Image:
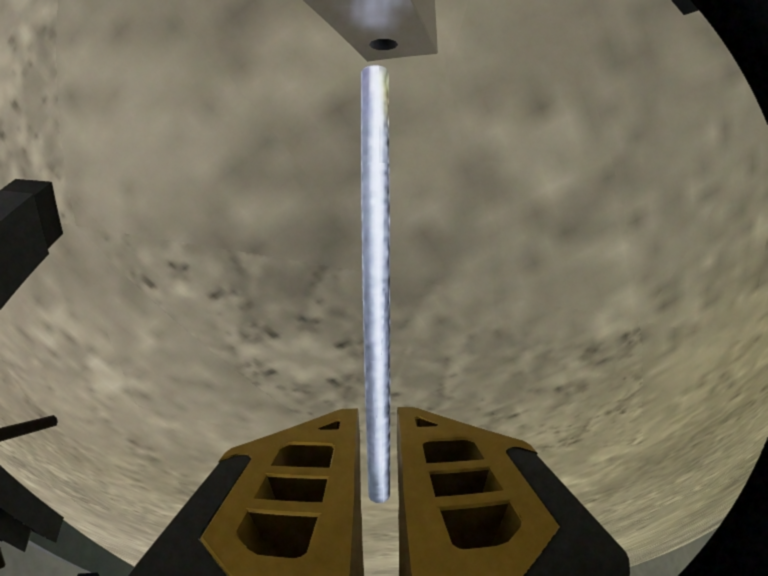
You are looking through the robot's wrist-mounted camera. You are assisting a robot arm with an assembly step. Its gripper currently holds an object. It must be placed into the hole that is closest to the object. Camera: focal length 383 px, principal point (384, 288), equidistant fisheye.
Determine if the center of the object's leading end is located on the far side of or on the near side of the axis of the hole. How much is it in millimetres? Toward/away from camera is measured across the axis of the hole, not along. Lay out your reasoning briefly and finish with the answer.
Leading end at (374, 69), hole at (383, 44)
Gap along the axis ≈ 8.4 mm
Pushed straight in, it lands at (374, 37)
Its miss has a component of 7.0 px to the near side
Scale that way ≈ 1.75 px/mm
Offset = 7.0 / 1.75 = 4.0 mm
=> 4.0 mm to the near side
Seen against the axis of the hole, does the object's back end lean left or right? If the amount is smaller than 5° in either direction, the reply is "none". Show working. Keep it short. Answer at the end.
Leading end at (374, 69)
50 mm back along its center line: (376, 286)
If it were straight, that would be at (377, 287)
The difference has a component of 0.8 px left
At about 4.44 px/mm, that's 0.8 / 4.44 = 0.2 mm
Its back end leans asin(0.2 / 50) = 0° that way
=> none
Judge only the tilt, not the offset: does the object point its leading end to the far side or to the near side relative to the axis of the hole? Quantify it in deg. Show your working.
If it were straight, the object would be seen about 68° from end-on
It's seen about 69° from end-on
Its back end leans 69 - 68 = 1° to the far side, so its leading end points to the near side
=> 1° to the near side
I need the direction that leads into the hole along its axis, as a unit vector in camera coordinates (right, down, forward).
[-0.01, -0.98, -0.19]
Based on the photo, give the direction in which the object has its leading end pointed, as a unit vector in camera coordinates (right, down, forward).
[-0.01, -0.98, -0.20]
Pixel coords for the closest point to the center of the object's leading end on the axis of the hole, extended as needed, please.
(383, 75)
